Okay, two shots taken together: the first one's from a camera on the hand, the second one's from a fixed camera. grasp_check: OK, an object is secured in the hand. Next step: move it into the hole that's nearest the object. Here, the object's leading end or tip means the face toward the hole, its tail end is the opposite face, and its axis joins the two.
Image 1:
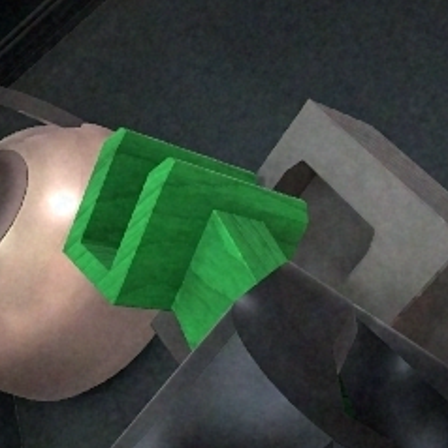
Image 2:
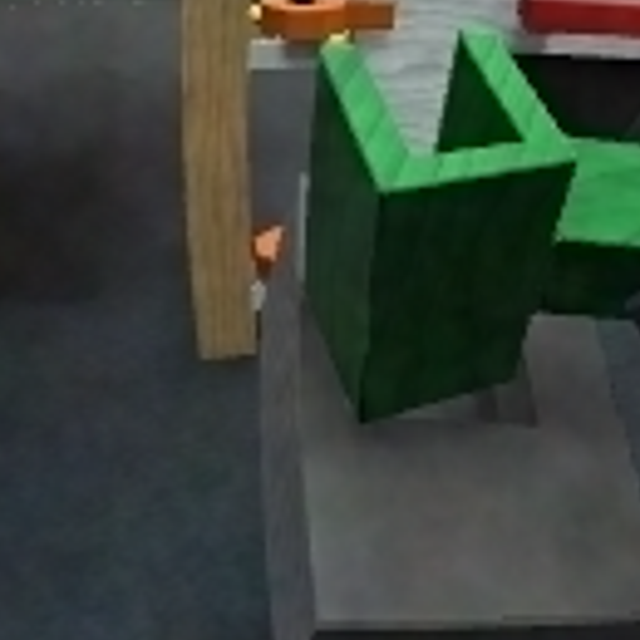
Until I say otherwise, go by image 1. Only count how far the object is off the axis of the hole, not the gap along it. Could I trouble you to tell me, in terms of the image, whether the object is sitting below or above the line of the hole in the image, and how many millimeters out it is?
Above, 1.0 mm
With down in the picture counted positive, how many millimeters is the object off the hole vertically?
-1.0 mm
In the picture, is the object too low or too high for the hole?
It's too high in the picture.
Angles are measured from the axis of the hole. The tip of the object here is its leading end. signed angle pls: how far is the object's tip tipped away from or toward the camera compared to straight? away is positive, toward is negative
-8°
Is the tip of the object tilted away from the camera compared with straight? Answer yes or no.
no
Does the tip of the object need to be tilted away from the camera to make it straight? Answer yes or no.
yes
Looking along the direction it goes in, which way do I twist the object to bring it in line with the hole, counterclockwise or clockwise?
Twist it 16° clockwise.
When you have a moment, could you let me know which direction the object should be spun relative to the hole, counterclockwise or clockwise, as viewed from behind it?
Clockwise
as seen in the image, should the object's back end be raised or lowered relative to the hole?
it should be lowered.
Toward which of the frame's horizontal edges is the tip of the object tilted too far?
Toward the bottom edge
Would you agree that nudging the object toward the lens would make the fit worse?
No
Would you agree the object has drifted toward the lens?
No
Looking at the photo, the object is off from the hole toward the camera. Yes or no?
No
